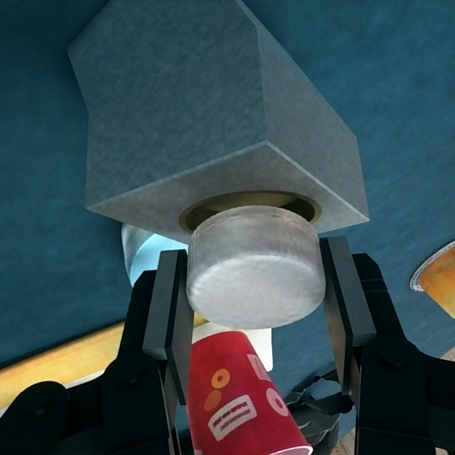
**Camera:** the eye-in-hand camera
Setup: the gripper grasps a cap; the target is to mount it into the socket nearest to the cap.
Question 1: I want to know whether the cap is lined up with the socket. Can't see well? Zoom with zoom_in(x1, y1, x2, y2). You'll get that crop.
zoom_in(120, 130, 370, 380)
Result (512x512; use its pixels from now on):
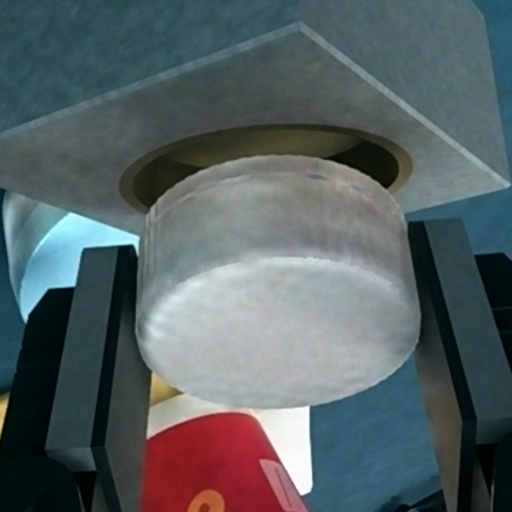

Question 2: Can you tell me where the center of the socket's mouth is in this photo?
(265, 183)

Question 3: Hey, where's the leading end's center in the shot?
(272, 243)

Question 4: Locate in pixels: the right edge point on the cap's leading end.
(406, 234)

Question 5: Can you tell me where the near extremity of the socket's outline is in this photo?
(261, 130)

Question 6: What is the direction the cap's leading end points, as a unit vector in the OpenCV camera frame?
[-0.02, -0.77, 0.64]

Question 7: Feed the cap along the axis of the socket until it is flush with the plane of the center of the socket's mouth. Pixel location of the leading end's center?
(267, 178)

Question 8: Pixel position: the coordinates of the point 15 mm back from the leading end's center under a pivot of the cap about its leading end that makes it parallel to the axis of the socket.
(279, 346)

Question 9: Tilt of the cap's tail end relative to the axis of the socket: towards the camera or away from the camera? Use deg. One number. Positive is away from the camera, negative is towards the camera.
-20.5

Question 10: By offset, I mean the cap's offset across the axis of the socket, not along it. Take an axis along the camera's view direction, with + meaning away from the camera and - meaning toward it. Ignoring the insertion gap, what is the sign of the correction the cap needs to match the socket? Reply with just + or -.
+

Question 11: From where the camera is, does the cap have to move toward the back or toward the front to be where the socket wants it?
back
